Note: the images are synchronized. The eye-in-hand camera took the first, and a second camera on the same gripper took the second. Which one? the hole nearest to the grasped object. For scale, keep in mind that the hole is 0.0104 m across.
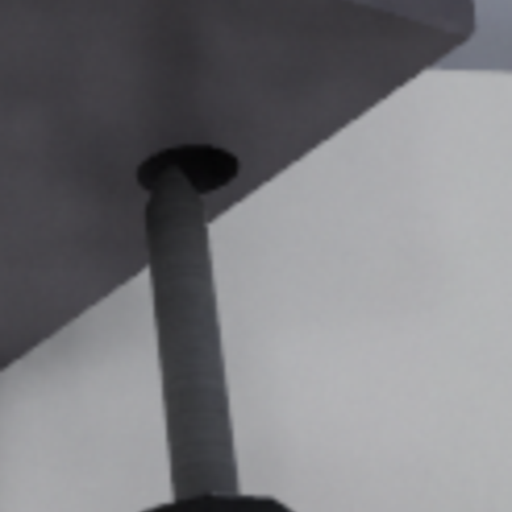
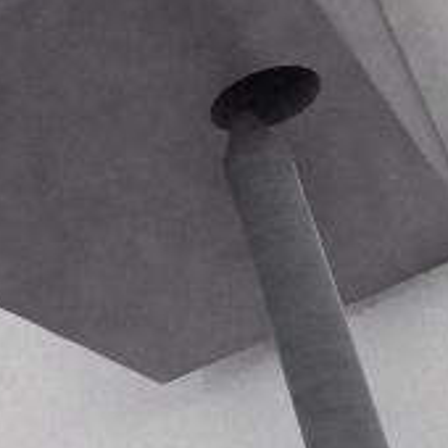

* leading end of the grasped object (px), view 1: x=170, y=171
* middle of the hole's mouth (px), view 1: x=186, y=171
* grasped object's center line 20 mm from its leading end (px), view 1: x=188, y=336
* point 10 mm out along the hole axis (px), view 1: x=189, y=256
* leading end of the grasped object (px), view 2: x=242, y=116
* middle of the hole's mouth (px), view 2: x=265, y=99
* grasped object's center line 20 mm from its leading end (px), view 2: x=304, y=312
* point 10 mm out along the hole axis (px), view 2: x=301, y=196
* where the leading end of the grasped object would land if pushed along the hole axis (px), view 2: x=240, y=109
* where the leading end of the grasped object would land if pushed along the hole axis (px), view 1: x=170, y=164
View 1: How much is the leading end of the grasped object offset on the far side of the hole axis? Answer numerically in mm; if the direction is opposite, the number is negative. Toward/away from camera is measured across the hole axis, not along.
-2
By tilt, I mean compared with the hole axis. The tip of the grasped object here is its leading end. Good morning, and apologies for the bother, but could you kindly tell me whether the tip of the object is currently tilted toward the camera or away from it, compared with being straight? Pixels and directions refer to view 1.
Away
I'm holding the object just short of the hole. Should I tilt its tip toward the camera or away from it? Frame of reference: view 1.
Toward the camera.
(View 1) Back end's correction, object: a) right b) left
b
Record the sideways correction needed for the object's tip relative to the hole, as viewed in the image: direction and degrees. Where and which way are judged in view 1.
Right, 4°
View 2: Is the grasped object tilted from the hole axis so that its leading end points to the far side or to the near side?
far side
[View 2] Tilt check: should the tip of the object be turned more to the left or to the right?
left
